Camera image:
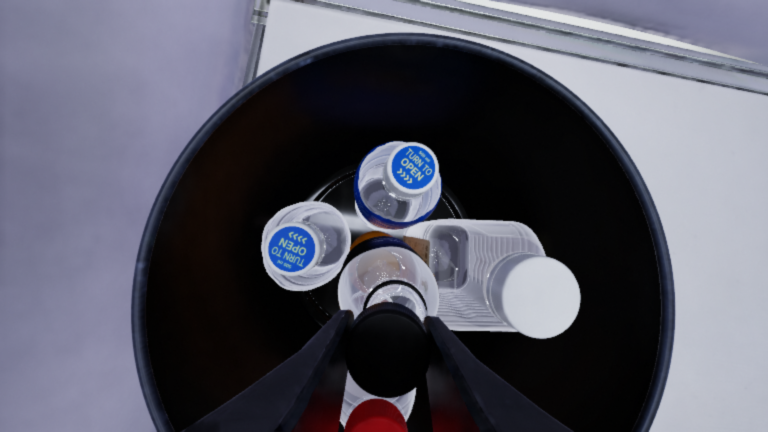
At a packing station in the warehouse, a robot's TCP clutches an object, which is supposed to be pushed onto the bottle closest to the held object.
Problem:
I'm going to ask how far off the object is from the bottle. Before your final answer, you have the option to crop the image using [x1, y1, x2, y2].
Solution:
[290, 262, 460, 432]
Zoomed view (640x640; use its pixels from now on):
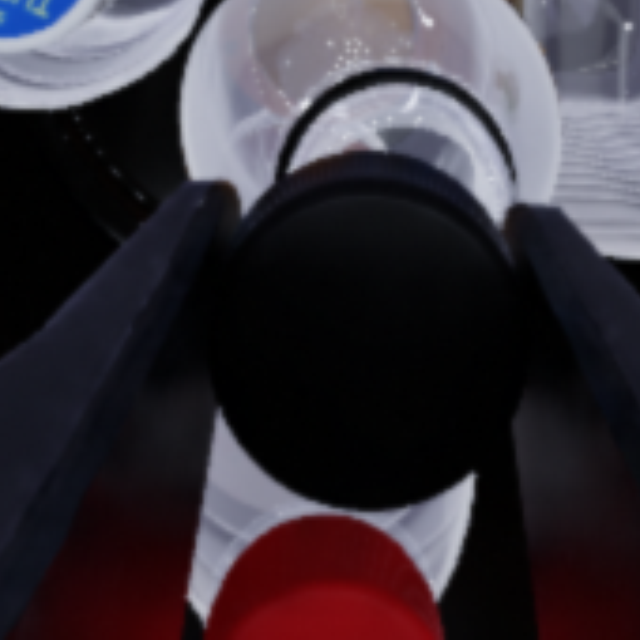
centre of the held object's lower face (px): (367, 301)
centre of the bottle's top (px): (404, 221)
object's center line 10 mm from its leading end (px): (368, 341)
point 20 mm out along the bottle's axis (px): (426, 284)
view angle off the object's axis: 19.8 degrees
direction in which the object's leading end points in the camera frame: [0.01, 0.06, 1.00]
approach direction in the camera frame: [-0.06, 0.05, 1.00]
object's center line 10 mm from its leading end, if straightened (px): (375, 343)
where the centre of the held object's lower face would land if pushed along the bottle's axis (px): (357, 247)

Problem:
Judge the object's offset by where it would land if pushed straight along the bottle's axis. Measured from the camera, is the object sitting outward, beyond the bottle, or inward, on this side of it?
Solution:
Outward

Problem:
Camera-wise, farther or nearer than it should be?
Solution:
Farther

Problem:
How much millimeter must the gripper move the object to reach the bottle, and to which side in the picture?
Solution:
6 mm to the right

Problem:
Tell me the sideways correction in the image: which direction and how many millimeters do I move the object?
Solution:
Right, 6 mm
